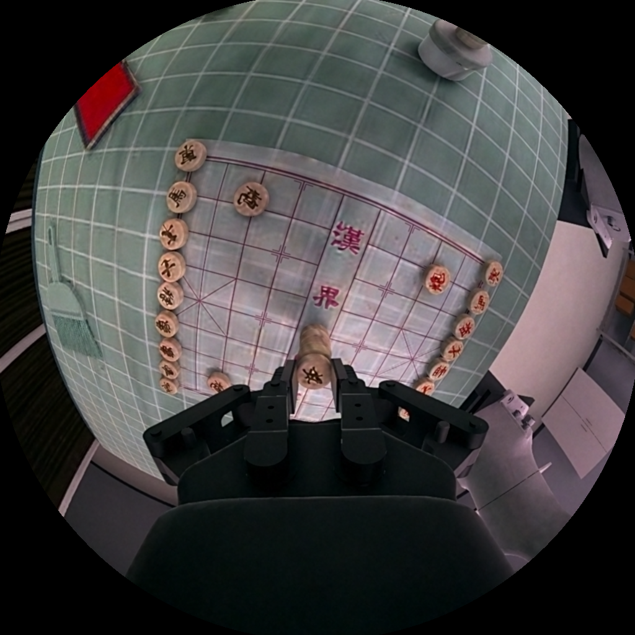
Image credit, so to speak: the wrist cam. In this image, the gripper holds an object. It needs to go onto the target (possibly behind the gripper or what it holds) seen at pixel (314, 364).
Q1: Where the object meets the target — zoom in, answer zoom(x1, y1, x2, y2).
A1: zoom(260, 310, 360, 410)
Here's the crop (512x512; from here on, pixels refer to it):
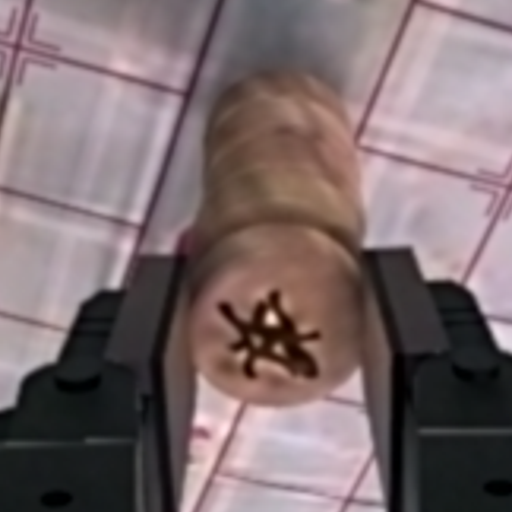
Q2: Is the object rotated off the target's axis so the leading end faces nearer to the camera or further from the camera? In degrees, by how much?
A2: further, 8°
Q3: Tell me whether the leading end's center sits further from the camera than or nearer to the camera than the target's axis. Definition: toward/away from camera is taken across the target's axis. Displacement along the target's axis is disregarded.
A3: further
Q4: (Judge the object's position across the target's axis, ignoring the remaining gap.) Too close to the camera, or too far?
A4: Too far.
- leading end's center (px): (277, 298)
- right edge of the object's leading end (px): (366, 296)
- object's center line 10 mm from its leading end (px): (278, 337)
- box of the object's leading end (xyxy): [188, 219, 366, 371]
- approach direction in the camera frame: [-0.03, -0.43, 0.90]
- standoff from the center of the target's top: 2.1 mm
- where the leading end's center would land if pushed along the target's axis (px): (276, 289)
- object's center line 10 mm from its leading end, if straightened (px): (278, 345)
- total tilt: 8°
